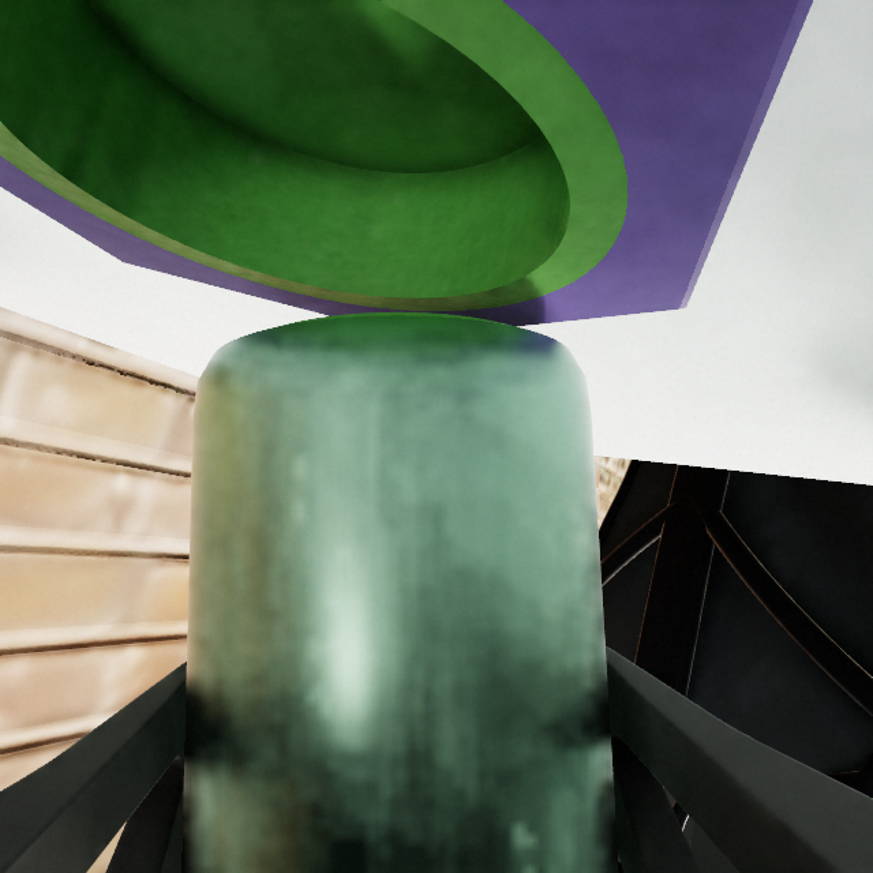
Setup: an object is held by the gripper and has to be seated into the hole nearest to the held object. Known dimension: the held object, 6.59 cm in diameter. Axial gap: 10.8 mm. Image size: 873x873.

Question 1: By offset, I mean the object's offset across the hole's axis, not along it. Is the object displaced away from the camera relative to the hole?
Yes
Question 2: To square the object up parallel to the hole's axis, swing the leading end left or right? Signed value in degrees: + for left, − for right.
-12
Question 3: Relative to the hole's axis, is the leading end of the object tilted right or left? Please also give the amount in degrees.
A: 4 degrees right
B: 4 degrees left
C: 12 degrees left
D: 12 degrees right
C
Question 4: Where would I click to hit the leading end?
(395, 360)
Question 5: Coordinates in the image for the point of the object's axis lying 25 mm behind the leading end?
(397, 503)
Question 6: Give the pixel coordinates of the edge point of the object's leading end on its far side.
(377, 393)
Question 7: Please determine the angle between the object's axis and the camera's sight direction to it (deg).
76
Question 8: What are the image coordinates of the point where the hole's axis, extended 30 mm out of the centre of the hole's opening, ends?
(238, 424)
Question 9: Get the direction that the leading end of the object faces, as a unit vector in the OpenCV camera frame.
[-0.03, -0.99, 0.13]
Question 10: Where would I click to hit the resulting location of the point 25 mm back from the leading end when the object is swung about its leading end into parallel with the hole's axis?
(367, 501)
